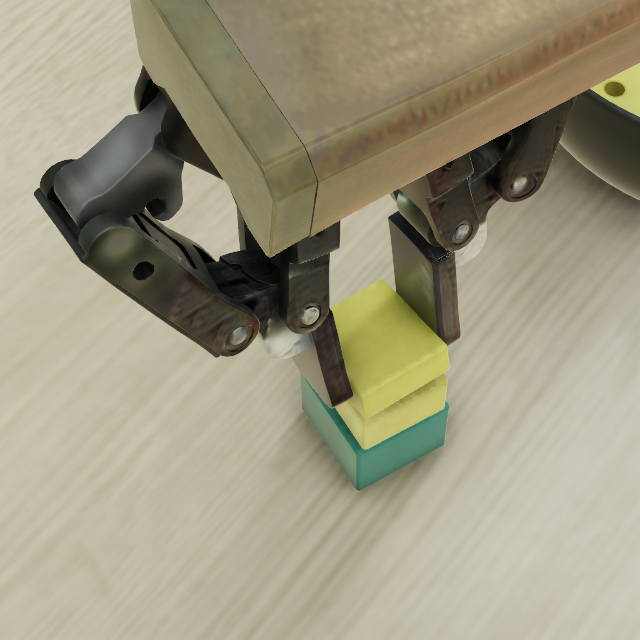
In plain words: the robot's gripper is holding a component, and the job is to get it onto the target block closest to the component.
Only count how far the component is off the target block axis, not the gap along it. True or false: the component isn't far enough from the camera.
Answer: True
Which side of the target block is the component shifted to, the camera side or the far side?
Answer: The camera side, 5 mm.
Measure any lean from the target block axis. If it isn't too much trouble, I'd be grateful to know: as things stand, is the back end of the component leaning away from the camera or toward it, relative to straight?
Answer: Away
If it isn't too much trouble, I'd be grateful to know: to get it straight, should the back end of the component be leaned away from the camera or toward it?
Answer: Toward
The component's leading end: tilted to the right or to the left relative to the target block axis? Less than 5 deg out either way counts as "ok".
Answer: right
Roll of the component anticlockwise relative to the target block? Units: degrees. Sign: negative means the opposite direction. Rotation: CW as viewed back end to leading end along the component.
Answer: 2
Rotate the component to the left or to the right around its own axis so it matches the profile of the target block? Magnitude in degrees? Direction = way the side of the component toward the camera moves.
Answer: left, 2 deg
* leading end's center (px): x=376, y=359
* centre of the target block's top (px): x=377, y=358
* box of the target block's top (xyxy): [306, 297, 450, 424]
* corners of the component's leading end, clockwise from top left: x=304, y=348, x=386, y=301, x=451, y=370, x=366, y=421
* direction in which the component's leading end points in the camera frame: [0.15, 0.65, 0.74]
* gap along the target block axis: 7 mm
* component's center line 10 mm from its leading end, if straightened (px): x=377, y=340
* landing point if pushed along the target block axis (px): x=376, y=372
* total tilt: 11 deg
